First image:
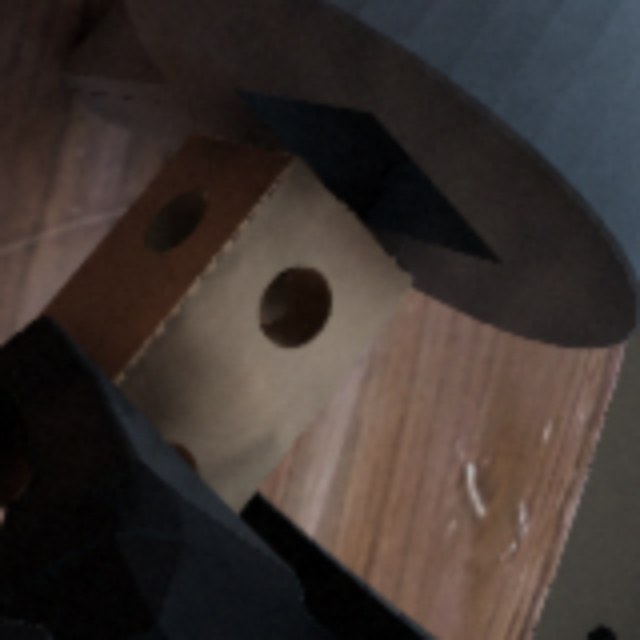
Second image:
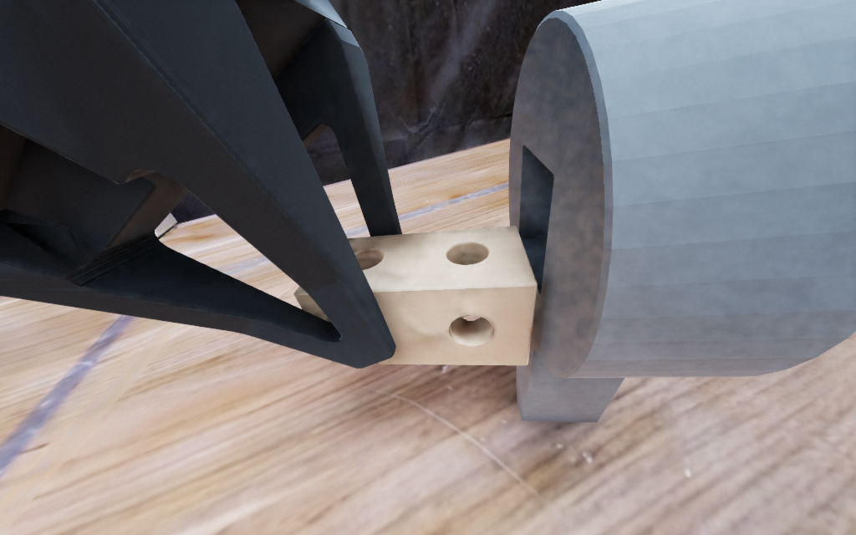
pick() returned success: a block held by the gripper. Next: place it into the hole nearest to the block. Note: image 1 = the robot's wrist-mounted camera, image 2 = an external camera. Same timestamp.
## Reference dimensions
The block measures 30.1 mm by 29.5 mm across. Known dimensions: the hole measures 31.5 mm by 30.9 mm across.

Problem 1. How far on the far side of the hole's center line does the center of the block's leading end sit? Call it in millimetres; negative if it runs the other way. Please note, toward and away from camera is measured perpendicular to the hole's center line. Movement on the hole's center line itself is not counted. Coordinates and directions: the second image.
5
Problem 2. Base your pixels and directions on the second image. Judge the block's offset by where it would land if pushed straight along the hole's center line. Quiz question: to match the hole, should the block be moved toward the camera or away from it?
Toward it
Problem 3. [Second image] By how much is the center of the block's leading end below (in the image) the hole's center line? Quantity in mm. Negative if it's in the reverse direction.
22
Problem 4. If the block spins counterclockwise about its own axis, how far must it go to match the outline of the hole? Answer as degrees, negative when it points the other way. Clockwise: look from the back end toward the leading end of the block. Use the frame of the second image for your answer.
-1
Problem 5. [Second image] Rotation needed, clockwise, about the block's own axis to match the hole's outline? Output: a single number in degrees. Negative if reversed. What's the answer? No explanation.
1
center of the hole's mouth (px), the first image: (364, 175)
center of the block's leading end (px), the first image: (301, 203)
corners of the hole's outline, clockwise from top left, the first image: (231, 88), (371, 112), (505, 265), (358, 221)
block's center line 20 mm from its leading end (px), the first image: (220, 307)
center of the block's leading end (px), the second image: (522, 292)
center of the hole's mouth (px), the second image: (531, 216)
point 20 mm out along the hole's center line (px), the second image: (458, 223)
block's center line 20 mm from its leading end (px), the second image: (454, 294)
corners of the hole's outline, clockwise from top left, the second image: (522, 143), (554, 175), (540, 296), (518, 238)
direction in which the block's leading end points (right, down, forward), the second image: [0.98, -0.05, -0.17]
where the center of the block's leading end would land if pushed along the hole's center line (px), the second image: (532, 291)
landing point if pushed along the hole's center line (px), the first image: (313, 188)
